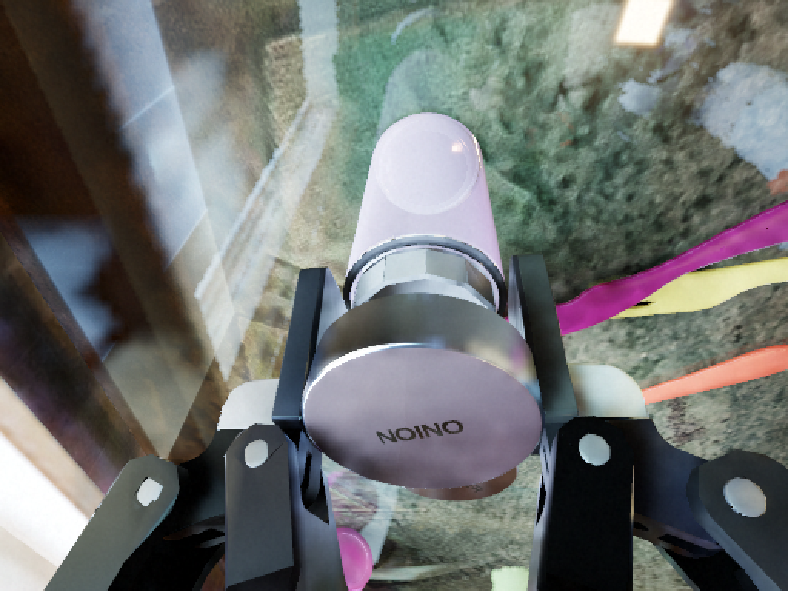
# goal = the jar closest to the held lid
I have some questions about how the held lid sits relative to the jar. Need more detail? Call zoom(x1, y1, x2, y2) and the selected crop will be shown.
zoom(220, 50, 580, 410)
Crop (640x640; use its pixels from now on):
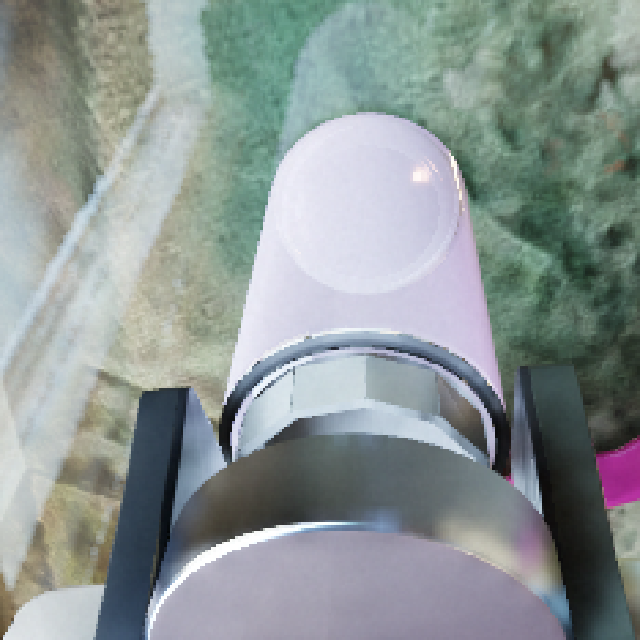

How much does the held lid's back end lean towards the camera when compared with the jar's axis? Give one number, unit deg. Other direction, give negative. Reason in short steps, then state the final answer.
If it were straight, the held lid would be seen about 52° from end-on
It's seen about 50° from end-on
Its back end leans 52 - 50 = 2° nearer to the camera, so its leading end points further from the camera
So: +2

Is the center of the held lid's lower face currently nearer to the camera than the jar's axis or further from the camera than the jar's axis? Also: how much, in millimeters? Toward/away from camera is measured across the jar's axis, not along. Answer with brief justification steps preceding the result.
Leading end at (359, 580), jar at (361, 502)
Gap along the axis ≈ 20.7 mm
Pushed straight on, it lands at (361, 454)
Its miss has a component of 48.6 px nearer to the camera
Scale that way ≈ 5.2 px/mm
Offset = 48.6 / 5.2 = 9.3 mm
So: nearer, 9.3 mm

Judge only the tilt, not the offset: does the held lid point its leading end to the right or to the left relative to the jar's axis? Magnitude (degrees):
right, 1°

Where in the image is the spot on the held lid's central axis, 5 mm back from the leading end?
(357, 616)

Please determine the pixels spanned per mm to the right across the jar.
7.2

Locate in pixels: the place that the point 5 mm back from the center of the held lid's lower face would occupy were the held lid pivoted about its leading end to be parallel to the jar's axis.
(358, 618)

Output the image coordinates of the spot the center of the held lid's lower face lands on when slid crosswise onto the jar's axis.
(358, 628)
